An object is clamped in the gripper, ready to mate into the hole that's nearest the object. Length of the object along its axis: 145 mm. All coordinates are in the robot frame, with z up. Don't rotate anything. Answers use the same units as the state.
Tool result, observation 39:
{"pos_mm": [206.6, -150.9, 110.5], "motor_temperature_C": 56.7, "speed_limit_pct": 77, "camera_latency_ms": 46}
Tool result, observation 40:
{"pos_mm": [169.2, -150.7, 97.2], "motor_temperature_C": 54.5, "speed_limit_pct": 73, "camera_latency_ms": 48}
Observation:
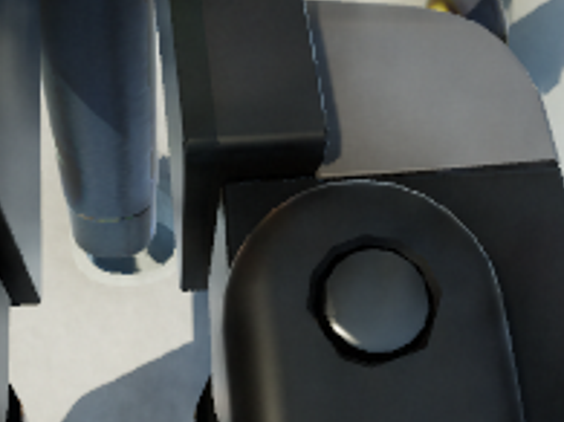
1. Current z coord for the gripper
97.2

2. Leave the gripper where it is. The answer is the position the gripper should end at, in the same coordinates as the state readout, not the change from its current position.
[169.2, -150.7, 97.2]
